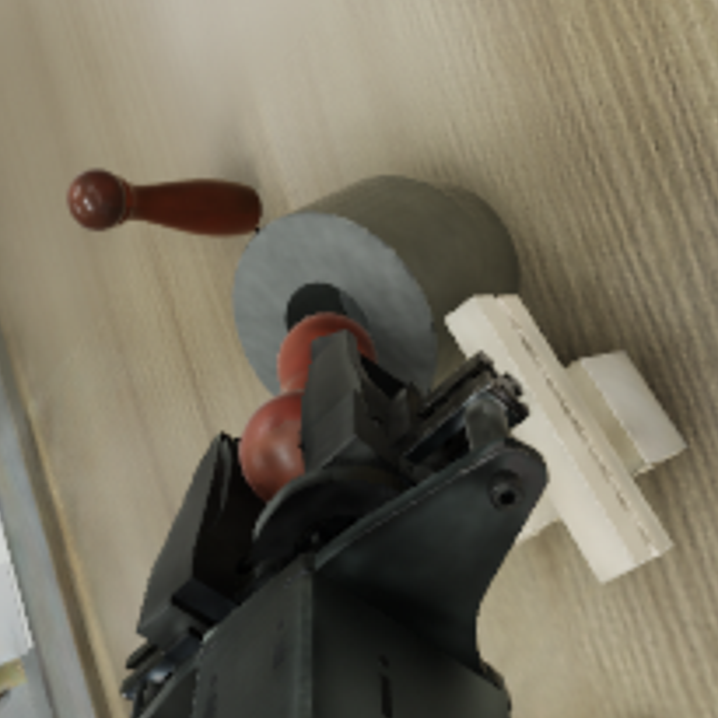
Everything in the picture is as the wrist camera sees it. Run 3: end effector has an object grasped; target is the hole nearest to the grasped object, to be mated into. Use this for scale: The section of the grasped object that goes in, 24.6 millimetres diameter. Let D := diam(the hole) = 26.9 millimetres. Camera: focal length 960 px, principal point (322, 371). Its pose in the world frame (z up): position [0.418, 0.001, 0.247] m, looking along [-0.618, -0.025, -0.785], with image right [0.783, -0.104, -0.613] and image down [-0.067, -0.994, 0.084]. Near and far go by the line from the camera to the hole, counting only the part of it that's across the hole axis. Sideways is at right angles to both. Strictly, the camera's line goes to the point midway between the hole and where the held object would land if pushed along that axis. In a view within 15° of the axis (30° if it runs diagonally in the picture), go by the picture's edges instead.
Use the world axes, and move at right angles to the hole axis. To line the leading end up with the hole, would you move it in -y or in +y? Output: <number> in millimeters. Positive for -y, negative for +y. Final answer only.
-3.2

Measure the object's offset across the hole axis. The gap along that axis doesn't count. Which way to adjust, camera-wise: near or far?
Far.

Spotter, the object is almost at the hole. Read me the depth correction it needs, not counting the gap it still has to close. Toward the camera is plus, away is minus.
-2.8 mm

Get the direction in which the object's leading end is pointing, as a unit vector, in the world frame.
[-0.42, 0.42, -0.80]

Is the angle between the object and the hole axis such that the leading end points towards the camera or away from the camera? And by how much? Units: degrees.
Away, 21°

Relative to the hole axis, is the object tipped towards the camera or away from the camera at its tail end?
Towards

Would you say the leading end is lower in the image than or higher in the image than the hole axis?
Lower

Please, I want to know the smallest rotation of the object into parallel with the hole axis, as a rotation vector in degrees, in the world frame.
[-9, -24, -8]

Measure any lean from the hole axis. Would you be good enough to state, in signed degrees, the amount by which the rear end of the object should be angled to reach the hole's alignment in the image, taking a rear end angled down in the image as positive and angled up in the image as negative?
-17°

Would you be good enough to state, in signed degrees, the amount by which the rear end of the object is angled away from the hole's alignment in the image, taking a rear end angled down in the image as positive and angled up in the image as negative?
+17°
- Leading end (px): (330, 352)
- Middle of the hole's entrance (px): (327, 331)
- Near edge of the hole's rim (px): (361, 308)
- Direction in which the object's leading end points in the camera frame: [0.12, -0.46, 0.88]
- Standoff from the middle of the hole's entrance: 6.9 mm
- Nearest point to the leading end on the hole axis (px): (312, 341)
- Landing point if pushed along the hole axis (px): (344, 342)
